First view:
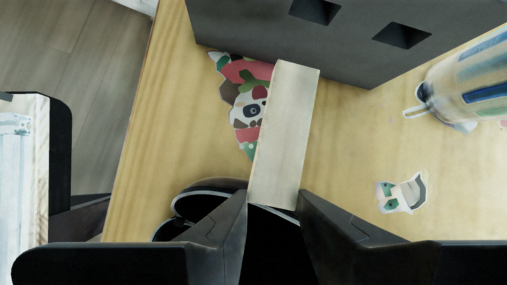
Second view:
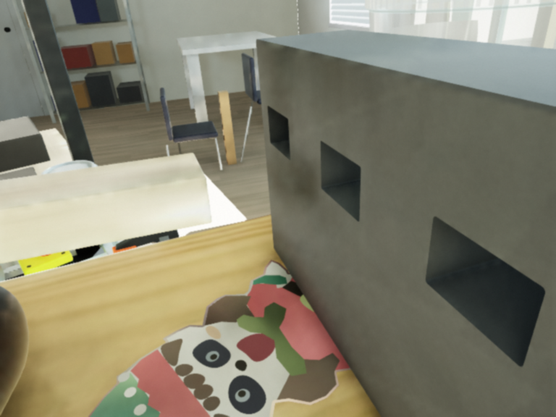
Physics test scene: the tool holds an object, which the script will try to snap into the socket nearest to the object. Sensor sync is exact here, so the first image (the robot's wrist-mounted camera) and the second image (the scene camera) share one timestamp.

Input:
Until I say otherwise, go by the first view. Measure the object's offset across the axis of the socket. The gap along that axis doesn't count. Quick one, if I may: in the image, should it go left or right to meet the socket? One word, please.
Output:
right
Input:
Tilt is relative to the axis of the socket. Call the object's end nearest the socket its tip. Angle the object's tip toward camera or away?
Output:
toward
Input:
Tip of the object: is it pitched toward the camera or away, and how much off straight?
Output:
Away, 2°
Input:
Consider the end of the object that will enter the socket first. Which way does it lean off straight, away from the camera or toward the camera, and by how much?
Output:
Away from the camera, 2°
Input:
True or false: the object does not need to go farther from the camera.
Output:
False
